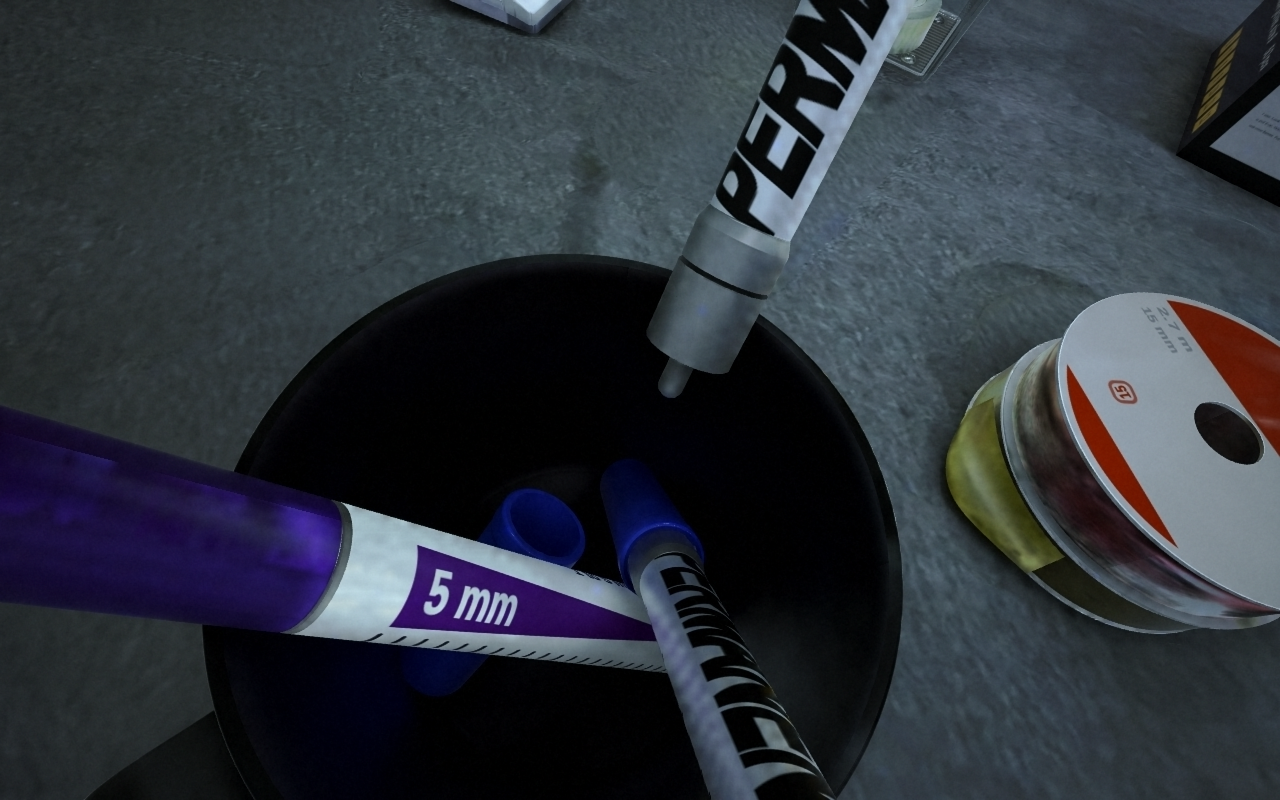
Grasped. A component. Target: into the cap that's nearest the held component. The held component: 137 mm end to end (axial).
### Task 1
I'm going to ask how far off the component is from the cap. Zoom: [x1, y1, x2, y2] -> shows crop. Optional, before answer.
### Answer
[420, 120, 1060, 760]
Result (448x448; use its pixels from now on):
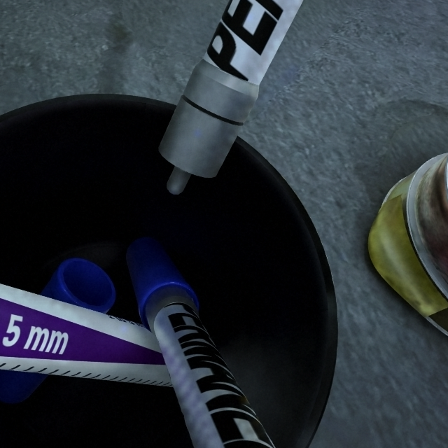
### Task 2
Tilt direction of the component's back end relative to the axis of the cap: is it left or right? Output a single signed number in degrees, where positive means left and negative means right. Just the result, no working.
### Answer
+13
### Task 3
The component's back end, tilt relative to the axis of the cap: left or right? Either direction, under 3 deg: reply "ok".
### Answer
left
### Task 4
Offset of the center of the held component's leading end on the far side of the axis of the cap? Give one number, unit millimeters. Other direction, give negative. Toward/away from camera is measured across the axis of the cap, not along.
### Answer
-5.0
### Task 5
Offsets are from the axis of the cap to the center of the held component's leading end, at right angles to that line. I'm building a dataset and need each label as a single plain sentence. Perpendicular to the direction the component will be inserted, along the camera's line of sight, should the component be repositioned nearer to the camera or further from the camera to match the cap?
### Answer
It should be repositioned further from the camera.
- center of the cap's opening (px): (88, 282)
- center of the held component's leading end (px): (172, 193)
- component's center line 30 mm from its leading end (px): (239, 53)
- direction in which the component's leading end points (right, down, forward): [-0.38, 0.83, 0.42]
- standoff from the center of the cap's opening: 35.5 mm
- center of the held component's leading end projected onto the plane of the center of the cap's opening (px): (85, 297)
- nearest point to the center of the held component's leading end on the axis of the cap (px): (170, 180)
